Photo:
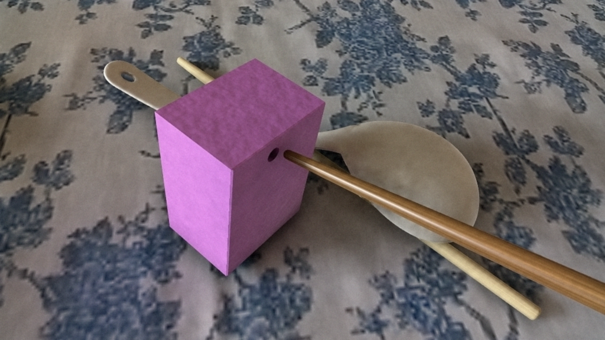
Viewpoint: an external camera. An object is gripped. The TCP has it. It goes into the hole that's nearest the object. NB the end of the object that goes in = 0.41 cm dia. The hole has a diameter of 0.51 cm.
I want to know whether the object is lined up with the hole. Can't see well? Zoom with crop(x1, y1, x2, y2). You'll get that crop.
crop(250, 120, 350, 220)
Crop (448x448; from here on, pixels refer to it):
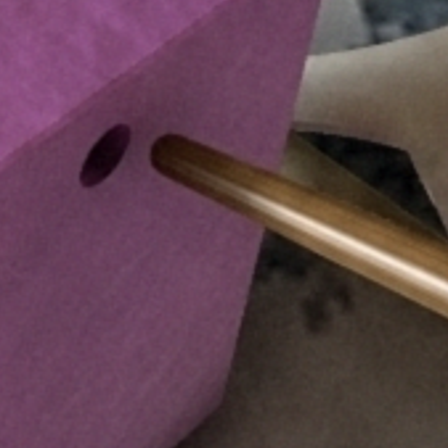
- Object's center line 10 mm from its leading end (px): (271, 200)
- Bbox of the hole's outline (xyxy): [79, 123, 130, 187]
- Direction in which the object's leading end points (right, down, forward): [-0.76, -0.36, 0.55]
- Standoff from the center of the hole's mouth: 1.5 mm
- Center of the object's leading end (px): (160, 150)
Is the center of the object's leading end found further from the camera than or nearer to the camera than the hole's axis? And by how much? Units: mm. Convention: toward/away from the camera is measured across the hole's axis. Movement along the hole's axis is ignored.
3.7 mm further
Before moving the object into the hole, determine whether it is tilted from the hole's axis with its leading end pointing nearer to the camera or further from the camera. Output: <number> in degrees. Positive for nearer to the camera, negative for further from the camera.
-14.4
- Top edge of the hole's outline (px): (127, 124)
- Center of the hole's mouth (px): (105, 155)
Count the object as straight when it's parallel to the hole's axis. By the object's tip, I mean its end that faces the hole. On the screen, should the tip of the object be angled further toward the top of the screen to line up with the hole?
Yes
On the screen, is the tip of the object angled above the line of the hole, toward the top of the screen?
No
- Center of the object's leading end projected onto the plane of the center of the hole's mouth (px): (144, 138)
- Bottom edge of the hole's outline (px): (83, 187)
